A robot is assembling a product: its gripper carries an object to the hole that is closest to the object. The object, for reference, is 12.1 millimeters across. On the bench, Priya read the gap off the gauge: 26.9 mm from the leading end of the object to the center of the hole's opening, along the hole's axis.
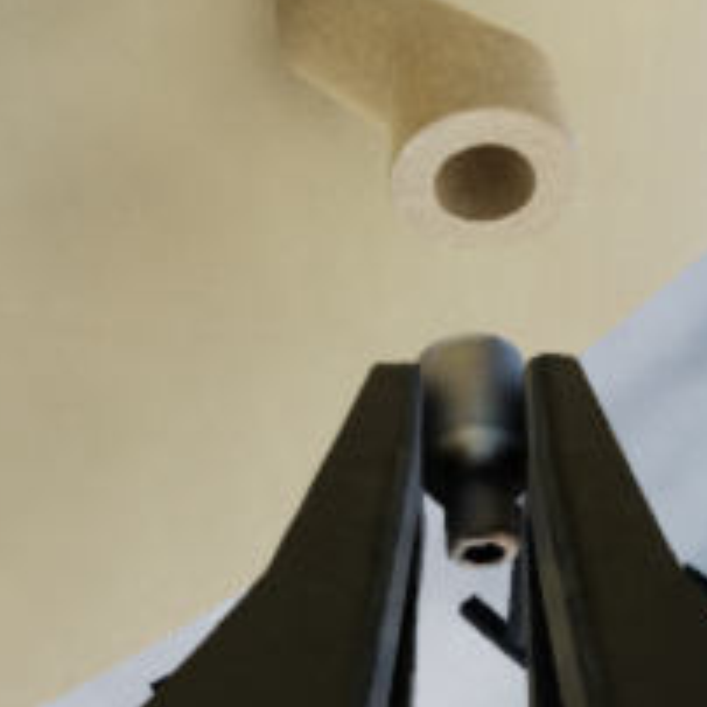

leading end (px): (468, 364)
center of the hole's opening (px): (485, 184)
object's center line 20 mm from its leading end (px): (481, 523)
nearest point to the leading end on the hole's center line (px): (503, 350)
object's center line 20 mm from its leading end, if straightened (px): (481, 524)
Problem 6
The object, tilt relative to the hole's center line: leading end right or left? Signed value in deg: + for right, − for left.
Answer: 0
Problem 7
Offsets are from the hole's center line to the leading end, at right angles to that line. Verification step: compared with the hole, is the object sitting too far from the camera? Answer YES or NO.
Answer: YES
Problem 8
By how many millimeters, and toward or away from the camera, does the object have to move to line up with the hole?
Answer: 2 mm toward the camera.
